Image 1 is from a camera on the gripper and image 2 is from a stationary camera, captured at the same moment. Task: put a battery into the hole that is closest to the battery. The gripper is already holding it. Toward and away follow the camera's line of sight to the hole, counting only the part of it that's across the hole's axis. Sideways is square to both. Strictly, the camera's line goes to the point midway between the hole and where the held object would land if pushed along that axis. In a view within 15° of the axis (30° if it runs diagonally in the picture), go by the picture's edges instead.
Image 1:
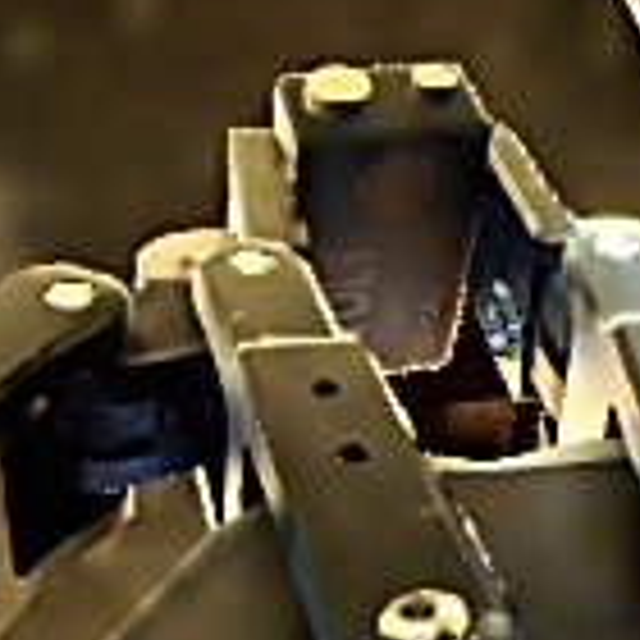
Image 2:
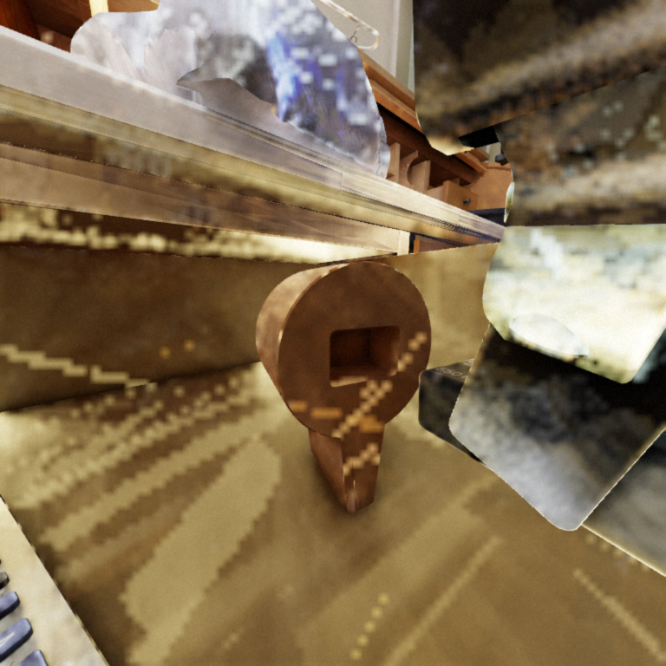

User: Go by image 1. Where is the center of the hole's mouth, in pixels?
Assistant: (455, 447)
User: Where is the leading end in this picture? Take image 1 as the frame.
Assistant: (354, 340)
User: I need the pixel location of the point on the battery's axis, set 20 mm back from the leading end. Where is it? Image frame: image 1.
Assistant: (367, 243)
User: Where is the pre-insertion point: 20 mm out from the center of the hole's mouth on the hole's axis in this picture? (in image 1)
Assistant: (477, 359)
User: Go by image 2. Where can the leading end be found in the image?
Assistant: (446, 389)
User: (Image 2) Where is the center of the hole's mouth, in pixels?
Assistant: (366, 354)
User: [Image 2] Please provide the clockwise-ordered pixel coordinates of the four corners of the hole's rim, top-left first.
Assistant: (329, 330), (400, 324), (397, 374), (329, 388)
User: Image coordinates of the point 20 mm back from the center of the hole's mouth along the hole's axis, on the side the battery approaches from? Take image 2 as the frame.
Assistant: (408, 374)
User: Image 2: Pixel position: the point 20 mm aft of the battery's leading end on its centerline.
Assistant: (522, 418)
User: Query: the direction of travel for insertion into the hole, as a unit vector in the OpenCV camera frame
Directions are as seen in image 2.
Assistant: [-0.43, -0.18, 0.88]
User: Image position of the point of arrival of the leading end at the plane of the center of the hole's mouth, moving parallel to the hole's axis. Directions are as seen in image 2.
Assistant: (404, 370)
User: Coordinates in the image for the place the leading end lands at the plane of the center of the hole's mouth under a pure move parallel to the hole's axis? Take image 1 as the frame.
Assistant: (341, 423)
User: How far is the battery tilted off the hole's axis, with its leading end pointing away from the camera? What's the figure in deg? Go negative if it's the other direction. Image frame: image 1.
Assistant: 3
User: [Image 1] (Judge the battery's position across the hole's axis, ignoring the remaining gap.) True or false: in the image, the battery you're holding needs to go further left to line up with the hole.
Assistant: False
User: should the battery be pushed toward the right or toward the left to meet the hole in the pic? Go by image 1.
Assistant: toward the right
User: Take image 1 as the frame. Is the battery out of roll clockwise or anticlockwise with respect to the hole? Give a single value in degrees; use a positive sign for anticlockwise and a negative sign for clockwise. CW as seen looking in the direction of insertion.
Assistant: 1
